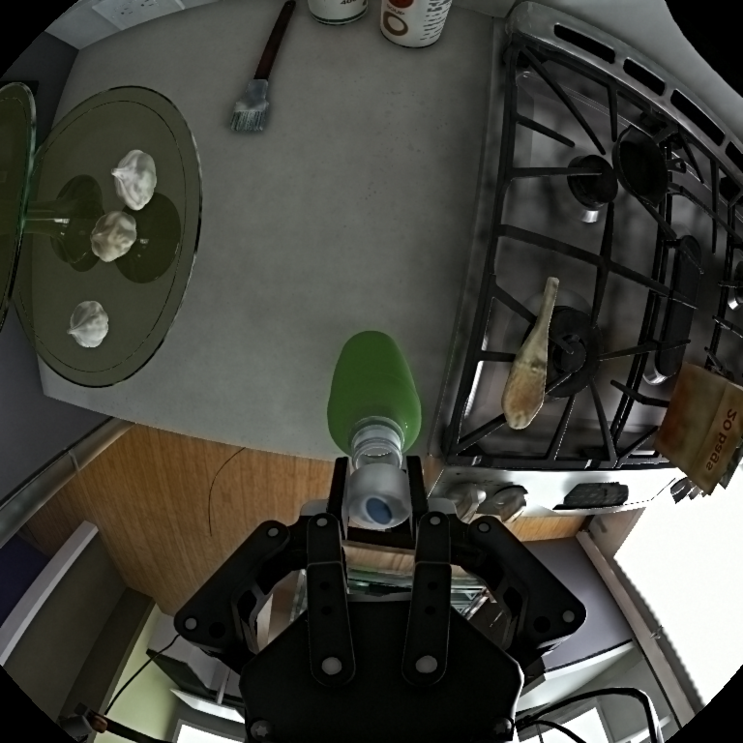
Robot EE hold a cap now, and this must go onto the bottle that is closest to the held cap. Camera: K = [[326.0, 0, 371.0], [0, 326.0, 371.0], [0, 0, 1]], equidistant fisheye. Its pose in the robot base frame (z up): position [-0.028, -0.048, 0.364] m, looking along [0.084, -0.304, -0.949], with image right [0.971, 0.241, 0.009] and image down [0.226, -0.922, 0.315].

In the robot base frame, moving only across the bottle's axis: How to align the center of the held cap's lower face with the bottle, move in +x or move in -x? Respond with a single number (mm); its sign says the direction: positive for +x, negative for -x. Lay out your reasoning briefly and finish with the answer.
Move right ≈ -0.3 mm, along [0.96, 0.28, 0.00]
Move away from the camera ≈ 0.7 mm, along [0.28, -0.96, 0.00]
x: -0.3 × 0.96 + 0.7 × 0.28 = -0.1 mm
Answer: -0.1
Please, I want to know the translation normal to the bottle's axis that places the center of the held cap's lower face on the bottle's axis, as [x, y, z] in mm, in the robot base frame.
[-0.1, -0.8, 0.0]
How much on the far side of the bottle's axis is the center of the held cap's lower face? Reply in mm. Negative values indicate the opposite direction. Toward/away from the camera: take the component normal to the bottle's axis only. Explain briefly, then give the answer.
Leading end at (378, 485), bottle at (377, 465)
Gap along the axis ≈ 18.3 mm
Pushed straight on, it lands at (377, 464)
Its miss has a component of 1.1 px towards the camera
Scale that way ≈ 1.52 px/mm
Offset = 1.1 / 1.52 = 0.7 mm
Answer: -0.7
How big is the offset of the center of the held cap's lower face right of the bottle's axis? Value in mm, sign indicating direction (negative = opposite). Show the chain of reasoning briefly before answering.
Leading end at (378, 485), bottle at (377, 465)
Gap along the axis ≈ 18.3 mm
Pushed straight on, it lands at (377, 464)
Its miss has a component of 0.6 px right
Scale that way ≈ 1.87 px/mm
Offset = 0.6 / 1.87 = 0.3 mm
Answer: 0.3
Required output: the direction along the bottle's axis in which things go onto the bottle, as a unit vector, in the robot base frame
[0.00, 0.00, -1.00]
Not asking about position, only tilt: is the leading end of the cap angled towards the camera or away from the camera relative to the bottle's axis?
Towards
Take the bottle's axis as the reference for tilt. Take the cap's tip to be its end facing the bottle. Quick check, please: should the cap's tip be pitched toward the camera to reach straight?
No
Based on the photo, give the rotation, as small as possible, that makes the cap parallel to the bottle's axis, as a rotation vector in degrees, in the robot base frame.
[-8, -1, 0]
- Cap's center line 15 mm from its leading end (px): (379, 508)
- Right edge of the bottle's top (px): (401, 463)
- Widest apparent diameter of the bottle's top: 48 px
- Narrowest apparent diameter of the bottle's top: 39 px
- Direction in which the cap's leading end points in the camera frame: [0.01, -0.45, 0.89]
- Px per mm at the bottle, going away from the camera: 1.5
